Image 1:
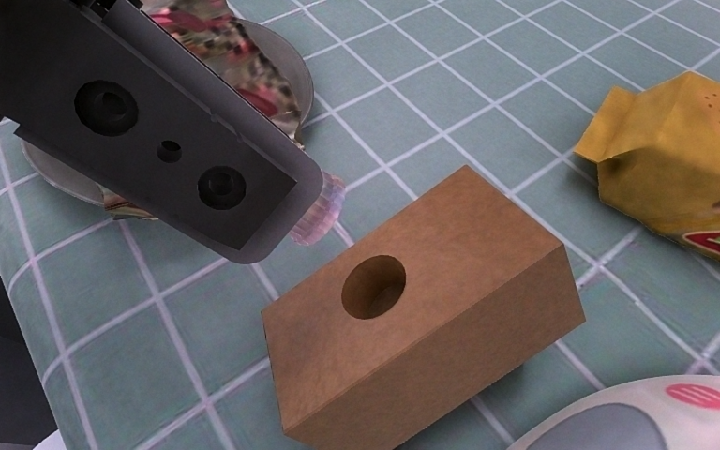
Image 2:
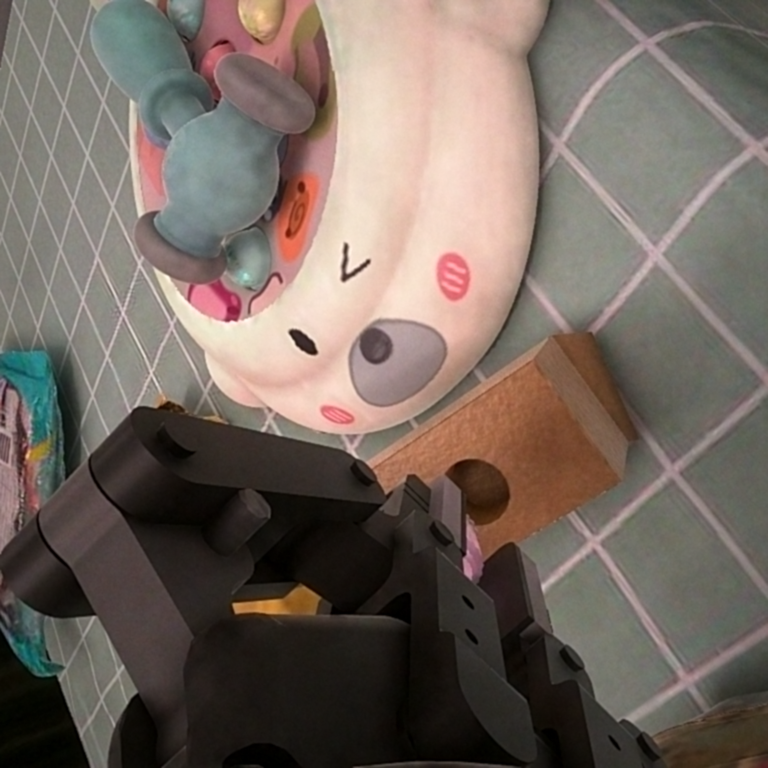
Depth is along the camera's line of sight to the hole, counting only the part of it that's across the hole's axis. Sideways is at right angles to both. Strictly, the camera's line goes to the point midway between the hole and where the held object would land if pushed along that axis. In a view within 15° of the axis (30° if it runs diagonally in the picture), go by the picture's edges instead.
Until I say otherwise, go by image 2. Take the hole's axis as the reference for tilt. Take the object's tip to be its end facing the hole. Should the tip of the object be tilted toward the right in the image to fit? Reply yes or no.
yes

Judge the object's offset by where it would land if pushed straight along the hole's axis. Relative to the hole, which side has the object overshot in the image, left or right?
Left

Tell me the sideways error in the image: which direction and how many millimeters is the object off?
Left, 2 mm

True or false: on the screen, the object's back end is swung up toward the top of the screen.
True

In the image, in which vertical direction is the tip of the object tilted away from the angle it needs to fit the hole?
Down

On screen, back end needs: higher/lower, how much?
Lower, 5°

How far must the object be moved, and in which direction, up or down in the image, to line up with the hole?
2 mm up
